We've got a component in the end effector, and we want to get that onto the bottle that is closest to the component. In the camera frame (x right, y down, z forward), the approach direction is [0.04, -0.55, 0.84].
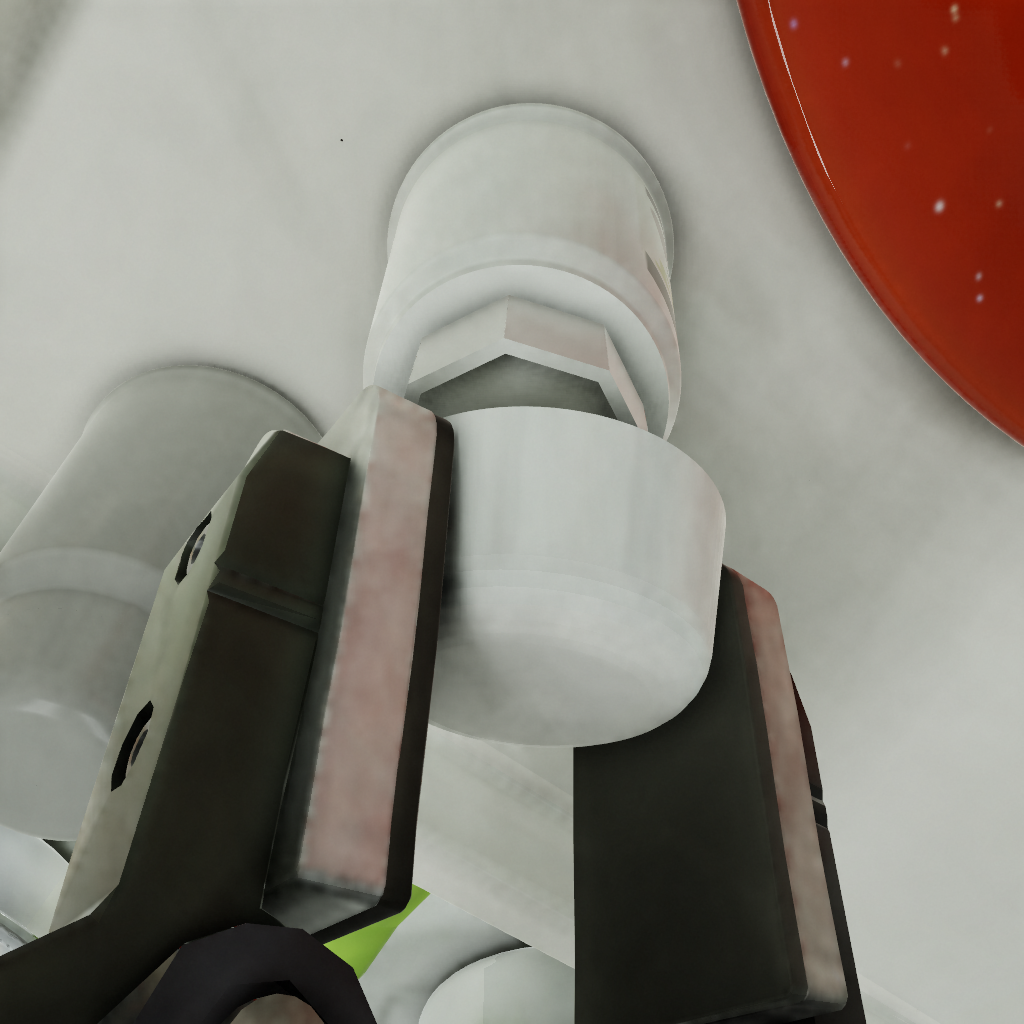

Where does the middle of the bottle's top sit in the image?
[516, 464]
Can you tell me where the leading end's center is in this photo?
[539, 526]
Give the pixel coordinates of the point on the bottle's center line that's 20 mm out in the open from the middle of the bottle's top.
[508, 590]
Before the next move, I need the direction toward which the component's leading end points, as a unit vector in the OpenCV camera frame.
[0.09, -0.82, 0.56]
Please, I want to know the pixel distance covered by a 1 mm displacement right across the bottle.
10.2
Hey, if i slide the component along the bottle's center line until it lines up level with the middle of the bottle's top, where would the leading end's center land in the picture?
[541, 466]
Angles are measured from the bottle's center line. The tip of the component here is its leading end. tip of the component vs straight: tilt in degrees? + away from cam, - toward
-23°
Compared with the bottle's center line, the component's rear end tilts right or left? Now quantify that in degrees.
2° left
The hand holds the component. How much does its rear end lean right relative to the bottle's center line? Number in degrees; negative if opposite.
-2
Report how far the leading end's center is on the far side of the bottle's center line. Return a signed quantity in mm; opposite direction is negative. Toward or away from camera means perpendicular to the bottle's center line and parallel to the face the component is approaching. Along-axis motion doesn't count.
0.1
